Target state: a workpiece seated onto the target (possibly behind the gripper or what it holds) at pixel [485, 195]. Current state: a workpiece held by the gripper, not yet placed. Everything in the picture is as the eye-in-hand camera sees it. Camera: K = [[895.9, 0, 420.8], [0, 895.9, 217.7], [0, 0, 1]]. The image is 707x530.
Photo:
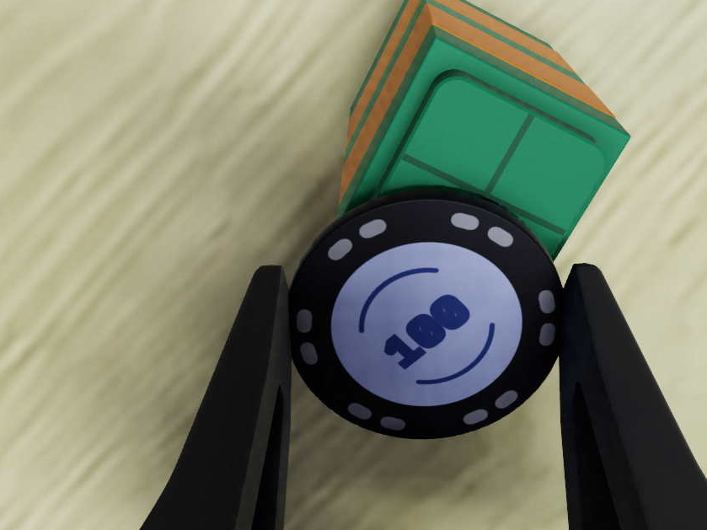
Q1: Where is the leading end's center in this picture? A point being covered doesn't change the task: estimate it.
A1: (425, 315)
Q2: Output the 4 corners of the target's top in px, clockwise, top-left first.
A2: (445, 68), (616, 154), (521, 309), (357, 235)
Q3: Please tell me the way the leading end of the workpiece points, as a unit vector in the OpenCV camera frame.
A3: [-0.04, -0.42, 0.91]
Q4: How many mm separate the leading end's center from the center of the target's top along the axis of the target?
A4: 1.4 mm
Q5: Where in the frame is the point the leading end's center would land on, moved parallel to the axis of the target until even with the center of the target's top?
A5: (425, 311)
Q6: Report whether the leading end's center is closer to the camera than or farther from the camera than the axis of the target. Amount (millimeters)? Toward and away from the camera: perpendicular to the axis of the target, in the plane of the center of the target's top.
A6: 16.2 mm farther
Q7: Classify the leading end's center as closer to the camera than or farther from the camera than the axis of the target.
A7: farther
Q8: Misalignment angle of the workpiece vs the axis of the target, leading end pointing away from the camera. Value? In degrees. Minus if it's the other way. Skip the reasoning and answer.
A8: -3
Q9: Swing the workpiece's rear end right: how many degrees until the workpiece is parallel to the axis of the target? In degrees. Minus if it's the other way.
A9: 1
